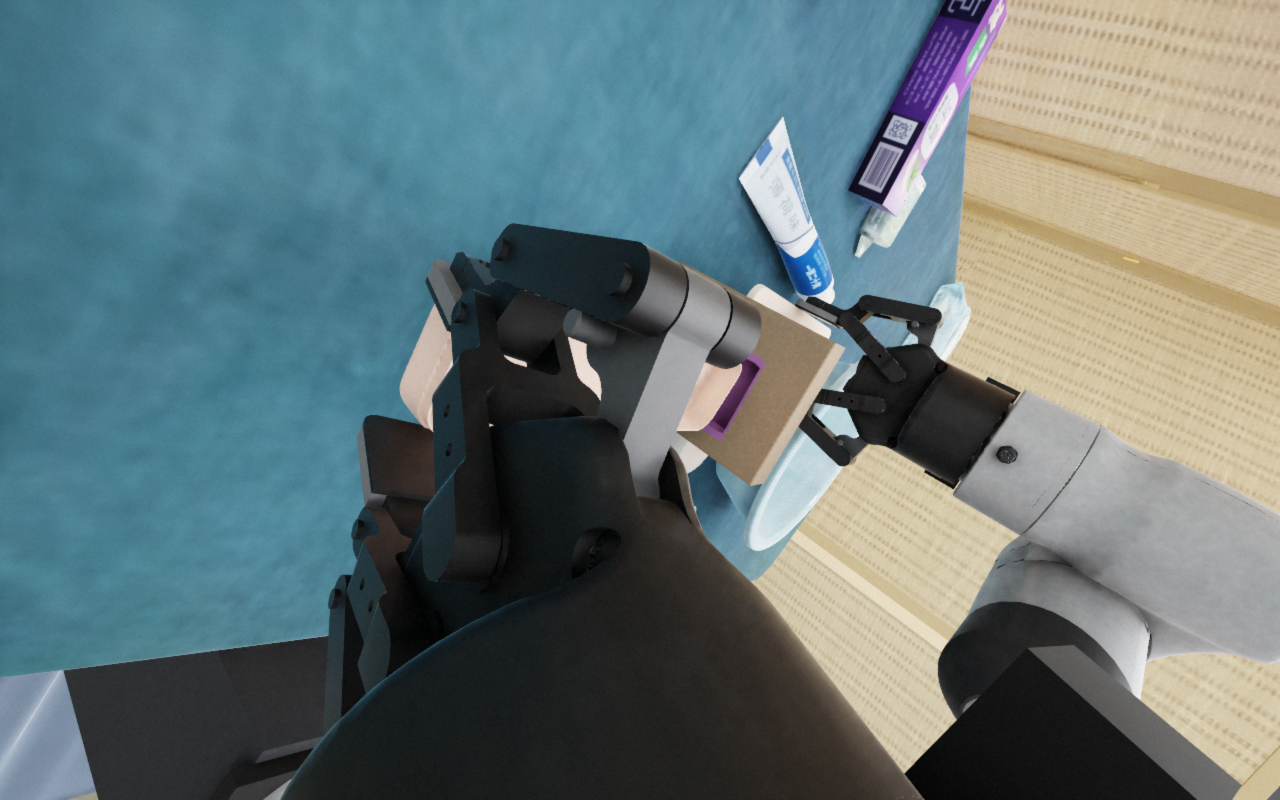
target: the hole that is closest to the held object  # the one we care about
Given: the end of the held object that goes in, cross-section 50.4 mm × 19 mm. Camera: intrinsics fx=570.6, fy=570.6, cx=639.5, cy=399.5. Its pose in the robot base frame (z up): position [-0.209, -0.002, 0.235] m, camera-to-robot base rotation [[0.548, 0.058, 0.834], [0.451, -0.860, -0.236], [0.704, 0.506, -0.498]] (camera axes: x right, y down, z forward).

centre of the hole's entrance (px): [728, 393]
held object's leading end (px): [715, 389]
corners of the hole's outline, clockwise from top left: [736, 352], [760, 366], [721, 434], [698, 418]
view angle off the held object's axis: 26.2 degrees
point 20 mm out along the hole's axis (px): [715, 391]
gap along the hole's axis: 32.1 mm
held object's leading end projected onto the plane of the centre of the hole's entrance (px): [736, 393]
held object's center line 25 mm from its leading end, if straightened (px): [695, 386]

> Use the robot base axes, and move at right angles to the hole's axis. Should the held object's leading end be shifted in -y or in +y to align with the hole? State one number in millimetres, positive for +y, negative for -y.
-2.8

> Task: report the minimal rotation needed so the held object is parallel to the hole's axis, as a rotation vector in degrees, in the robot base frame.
[0, 0, -1]

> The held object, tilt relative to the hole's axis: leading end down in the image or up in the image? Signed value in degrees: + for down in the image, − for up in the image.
-1.3

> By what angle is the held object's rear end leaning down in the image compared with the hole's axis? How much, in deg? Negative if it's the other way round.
+1.3

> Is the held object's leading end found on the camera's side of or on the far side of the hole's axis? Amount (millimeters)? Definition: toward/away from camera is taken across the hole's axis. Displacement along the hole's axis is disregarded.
5.4 mm to the camera's side

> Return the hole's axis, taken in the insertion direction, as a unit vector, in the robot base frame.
[1.00, 0.00, 0.00]

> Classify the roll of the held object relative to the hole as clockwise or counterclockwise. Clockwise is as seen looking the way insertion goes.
clockwise

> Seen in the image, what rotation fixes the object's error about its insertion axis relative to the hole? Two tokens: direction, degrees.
anticlockwise 3.8

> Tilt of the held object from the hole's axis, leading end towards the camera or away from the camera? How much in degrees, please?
0.1 degrees towards

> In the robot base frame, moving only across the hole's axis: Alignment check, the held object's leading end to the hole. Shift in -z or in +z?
-z
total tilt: 1.3 degrees
